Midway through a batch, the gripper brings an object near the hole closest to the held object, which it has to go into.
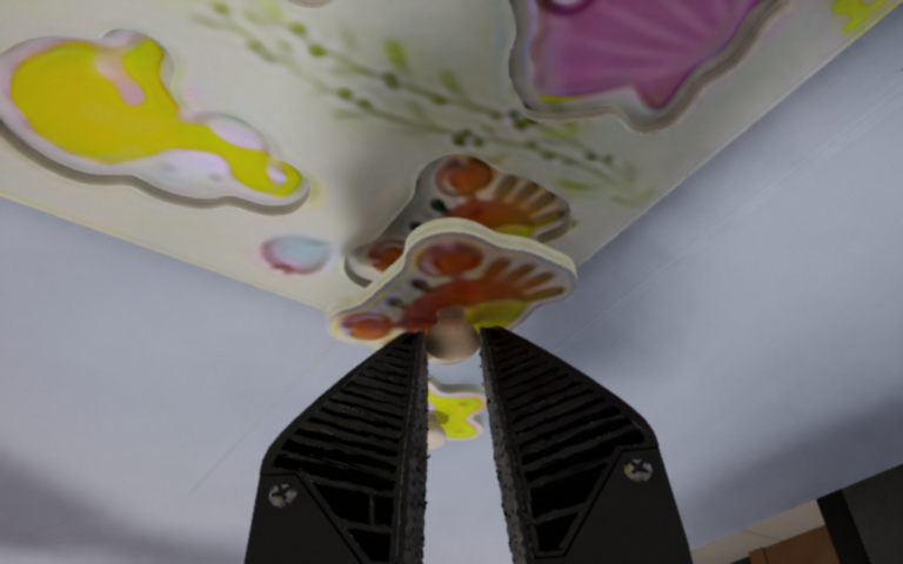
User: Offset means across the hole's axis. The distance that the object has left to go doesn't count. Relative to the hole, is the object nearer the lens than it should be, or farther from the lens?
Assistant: Nearer
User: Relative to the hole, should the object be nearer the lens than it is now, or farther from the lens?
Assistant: Farther
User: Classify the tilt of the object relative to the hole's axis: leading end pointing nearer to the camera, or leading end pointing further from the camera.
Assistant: nearer
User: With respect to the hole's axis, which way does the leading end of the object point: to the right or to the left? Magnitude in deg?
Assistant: 0 deg
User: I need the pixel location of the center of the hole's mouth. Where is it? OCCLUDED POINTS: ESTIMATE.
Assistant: x=453, y=245
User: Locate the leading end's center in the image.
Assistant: x=444, y=295
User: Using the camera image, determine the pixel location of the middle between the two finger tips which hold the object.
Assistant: x=452, y=340
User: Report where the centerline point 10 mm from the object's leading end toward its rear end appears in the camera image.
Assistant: x=446, y=331
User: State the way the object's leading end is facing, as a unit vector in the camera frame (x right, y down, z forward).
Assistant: [-0.05, -0.85, 0.52]
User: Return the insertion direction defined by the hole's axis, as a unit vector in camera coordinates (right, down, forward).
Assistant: [-0.04, -0.77, 0.64]
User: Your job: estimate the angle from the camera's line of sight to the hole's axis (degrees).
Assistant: 48
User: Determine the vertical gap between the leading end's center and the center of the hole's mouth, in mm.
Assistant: 23.0
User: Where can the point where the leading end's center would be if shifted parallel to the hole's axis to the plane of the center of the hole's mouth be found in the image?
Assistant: x=441, y=227
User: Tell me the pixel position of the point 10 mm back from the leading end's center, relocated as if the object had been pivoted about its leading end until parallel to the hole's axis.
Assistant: x=446, y=328
